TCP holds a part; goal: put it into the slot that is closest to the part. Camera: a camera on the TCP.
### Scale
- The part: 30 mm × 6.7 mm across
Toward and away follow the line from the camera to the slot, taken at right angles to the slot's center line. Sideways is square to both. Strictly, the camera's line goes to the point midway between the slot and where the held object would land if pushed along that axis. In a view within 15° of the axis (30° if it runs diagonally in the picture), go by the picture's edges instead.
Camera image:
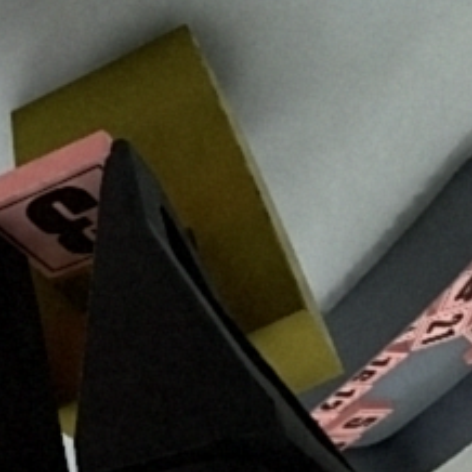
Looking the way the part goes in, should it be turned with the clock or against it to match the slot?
Against it
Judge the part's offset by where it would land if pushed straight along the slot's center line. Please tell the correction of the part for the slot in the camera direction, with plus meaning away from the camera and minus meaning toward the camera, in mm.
-4.1 mm
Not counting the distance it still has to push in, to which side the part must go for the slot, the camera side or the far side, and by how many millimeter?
To the camera side, 4.1 mm.
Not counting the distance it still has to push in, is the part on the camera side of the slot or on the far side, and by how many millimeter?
On the far side, 4.1 mm.
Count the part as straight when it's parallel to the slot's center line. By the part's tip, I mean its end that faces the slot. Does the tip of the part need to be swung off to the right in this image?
No.
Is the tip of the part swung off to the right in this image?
Yes.
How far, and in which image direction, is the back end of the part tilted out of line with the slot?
3.8° to the left
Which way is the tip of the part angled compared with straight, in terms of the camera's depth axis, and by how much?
Away from the camera, 2.9°
